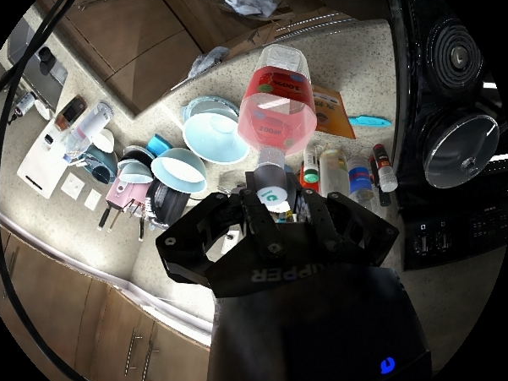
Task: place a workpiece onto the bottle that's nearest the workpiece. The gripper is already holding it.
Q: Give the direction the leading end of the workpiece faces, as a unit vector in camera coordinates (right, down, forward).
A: [0.00, -0.75, 0.66]

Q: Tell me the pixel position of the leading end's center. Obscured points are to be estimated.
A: (268, 177)

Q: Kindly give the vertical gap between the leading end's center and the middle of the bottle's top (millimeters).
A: 7 mm

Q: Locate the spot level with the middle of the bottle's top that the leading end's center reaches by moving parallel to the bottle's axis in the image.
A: (269, 170)

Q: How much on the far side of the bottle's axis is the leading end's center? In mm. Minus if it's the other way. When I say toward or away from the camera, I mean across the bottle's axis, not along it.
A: 0

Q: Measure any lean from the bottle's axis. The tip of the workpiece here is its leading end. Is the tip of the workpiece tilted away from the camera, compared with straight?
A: Yes

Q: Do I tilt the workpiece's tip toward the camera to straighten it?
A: Yes.
